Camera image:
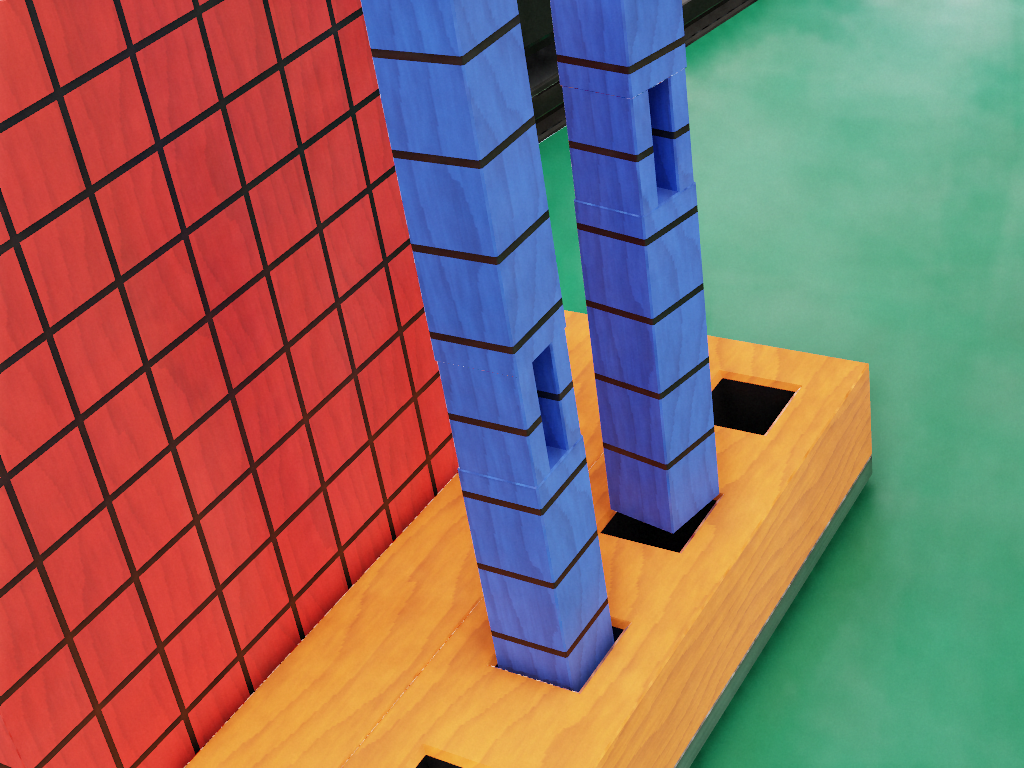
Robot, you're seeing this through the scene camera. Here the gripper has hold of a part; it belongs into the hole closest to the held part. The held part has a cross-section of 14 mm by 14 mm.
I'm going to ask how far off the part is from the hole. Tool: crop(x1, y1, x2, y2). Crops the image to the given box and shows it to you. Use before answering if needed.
crop(490, 260, 830, 600)
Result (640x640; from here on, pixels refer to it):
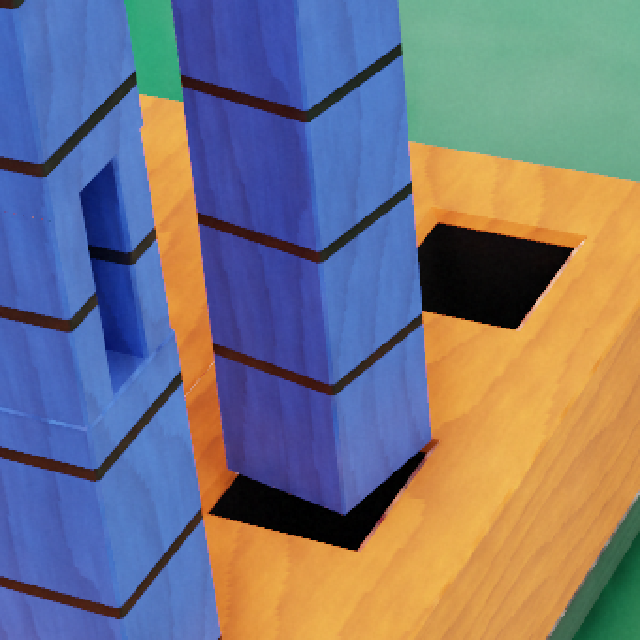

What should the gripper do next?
Tilt the part's top 2° to the near side, pivoting on its lower end. Turn it 10° counterclockwise, as seen from its top. Move the part 1.4 mm left and 1.6 mm to the near side. Then push it straight in.
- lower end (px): [329, 455]
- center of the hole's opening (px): [316, 475]
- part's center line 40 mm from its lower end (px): [293, 83]
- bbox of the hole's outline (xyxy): [199, 407, 433, 547]
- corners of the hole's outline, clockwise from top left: [278, 407], [433, 442], [357, 547], [199, 508]
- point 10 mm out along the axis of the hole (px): [306, 389]
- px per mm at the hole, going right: 10.7
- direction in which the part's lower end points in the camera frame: [0.13, 0.85, 0.51]

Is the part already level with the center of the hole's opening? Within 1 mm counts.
yes
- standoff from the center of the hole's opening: 0.9 mm
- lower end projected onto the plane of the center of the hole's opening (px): [330, 463]
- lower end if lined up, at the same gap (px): [315, 467]
